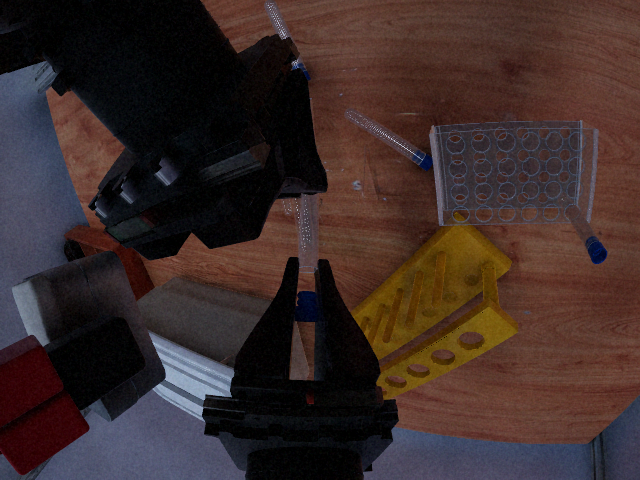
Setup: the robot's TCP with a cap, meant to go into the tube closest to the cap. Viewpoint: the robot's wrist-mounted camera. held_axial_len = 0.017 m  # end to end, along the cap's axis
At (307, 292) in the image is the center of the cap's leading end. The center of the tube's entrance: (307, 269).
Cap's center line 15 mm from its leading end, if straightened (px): (306, 318)
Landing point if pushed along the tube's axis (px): (307, 270)
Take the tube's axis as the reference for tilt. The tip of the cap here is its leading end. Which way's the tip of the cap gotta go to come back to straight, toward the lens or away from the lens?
Away
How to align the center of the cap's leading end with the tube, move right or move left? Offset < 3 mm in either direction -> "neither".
neither
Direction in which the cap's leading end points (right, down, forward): [0.02, -0.96, 0.29]
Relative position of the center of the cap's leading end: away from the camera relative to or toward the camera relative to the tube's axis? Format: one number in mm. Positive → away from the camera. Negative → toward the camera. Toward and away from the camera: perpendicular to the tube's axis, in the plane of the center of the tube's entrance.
1.6
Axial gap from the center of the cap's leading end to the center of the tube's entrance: 12.7 mm
